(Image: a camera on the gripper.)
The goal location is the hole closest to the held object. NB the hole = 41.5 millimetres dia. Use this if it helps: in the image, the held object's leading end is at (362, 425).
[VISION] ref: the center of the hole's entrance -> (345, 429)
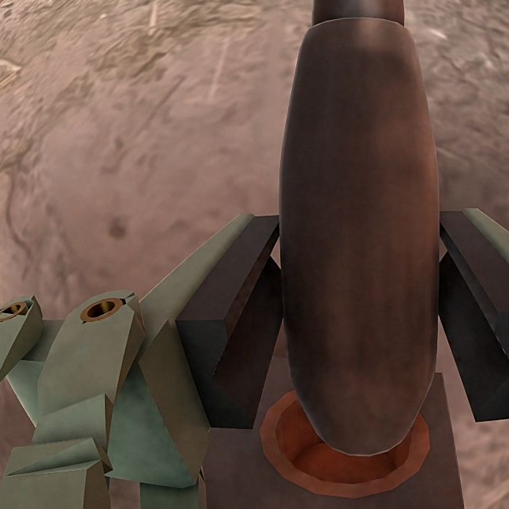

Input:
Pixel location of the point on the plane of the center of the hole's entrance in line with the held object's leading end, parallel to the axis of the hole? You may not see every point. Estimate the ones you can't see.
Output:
(362, 431)
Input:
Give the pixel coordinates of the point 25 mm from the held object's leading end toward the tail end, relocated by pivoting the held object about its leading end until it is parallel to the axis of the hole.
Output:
(368, 354)
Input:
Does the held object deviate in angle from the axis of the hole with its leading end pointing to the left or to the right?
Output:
Right
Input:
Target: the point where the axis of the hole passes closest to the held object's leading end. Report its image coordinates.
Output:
(345, 423)
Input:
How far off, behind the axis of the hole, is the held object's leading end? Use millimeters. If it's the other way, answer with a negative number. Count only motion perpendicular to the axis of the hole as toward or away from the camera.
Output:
-0.2
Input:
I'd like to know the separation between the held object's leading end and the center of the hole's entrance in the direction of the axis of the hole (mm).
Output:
2.7 mm
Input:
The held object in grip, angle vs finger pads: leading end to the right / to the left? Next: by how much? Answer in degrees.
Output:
Left, 1°
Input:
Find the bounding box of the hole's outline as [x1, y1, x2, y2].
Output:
[274, 387, 414, 484]
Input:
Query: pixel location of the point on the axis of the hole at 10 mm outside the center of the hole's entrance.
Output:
(346, 404)
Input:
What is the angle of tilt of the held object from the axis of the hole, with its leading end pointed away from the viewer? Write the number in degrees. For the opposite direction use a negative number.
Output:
1
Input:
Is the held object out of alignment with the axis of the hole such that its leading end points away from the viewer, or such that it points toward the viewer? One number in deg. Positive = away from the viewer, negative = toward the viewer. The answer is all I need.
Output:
1
